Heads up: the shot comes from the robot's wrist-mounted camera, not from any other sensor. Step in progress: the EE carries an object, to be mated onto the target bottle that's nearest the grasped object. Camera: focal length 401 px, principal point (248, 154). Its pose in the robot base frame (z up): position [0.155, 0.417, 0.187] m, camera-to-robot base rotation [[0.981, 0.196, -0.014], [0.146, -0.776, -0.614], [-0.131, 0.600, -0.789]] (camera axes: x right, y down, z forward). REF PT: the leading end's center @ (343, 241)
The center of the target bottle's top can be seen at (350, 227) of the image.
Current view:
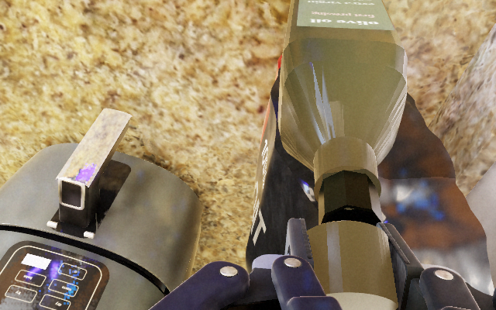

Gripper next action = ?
Swing the object's tail end 14° towards the camera, pivoting on its leading end. Move the object 3.3 mm right and 9.9 mm away from the camera. Then guide it straight on.
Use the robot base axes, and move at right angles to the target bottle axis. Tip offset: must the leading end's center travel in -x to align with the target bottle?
No
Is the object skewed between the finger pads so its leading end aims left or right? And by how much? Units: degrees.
0°
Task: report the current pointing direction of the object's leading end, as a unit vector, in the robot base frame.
[-0.09, 0.23, -0.97]
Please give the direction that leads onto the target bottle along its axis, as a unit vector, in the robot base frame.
[0.00, 0.00, -1.00]
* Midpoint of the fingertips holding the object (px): (337, 241)
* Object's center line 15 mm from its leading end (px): (346, 279)
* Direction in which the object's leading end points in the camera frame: [0.08, -0.78, 0.63]
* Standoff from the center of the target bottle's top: 15.7 mm
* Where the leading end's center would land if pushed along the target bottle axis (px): (341, 211)
